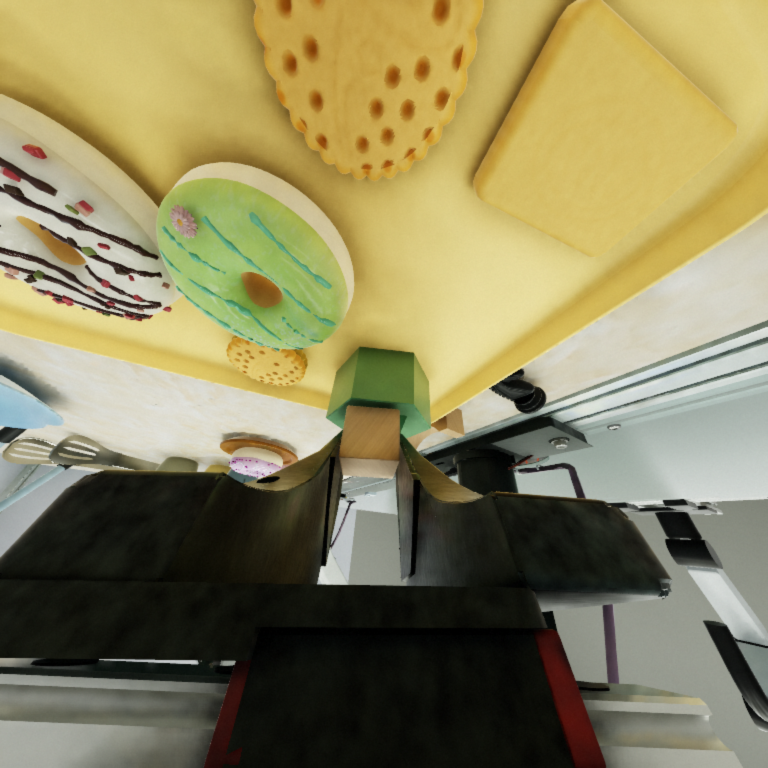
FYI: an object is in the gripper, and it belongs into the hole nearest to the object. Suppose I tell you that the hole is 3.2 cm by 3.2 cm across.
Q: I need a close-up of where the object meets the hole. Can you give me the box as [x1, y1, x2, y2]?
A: [300, 350, 440, 490]
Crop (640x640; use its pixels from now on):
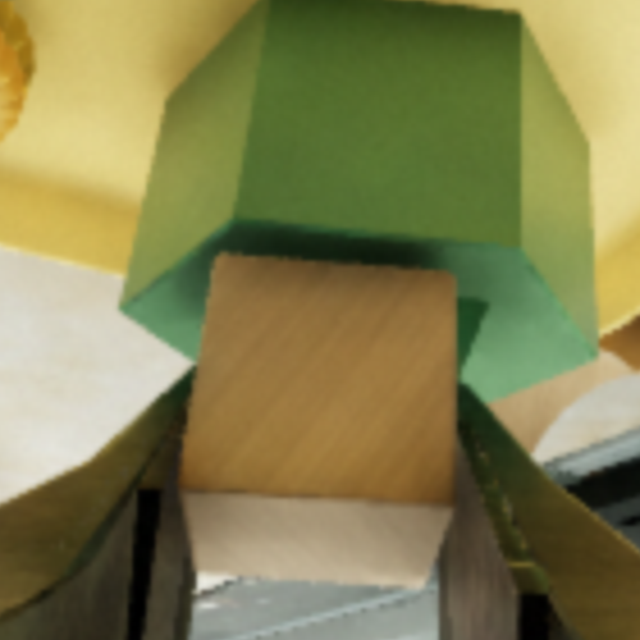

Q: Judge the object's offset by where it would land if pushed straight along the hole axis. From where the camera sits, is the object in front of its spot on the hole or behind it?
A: in front

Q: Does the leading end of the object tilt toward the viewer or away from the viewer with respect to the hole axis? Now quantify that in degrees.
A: away, 5°

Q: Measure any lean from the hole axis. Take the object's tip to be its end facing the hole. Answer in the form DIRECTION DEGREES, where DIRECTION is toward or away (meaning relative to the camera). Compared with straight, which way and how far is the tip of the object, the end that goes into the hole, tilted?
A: away 5

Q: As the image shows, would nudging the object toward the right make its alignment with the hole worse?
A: No

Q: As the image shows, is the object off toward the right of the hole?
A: No

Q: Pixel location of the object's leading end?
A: [331, 319]

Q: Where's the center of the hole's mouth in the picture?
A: [360, 337]

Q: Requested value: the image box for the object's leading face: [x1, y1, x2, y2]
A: [214, 250, 456, 377]

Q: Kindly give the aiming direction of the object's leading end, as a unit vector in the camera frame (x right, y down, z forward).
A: [0.04, -0.78, 0.62]

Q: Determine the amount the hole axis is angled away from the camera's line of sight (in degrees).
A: 66°

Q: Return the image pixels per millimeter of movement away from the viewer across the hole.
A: 2.9

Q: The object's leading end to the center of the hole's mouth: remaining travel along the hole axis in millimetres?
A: 2.7 mm

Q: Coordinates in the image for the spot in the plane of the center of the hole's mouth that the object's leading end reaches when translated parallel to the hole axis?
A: [333, 300]
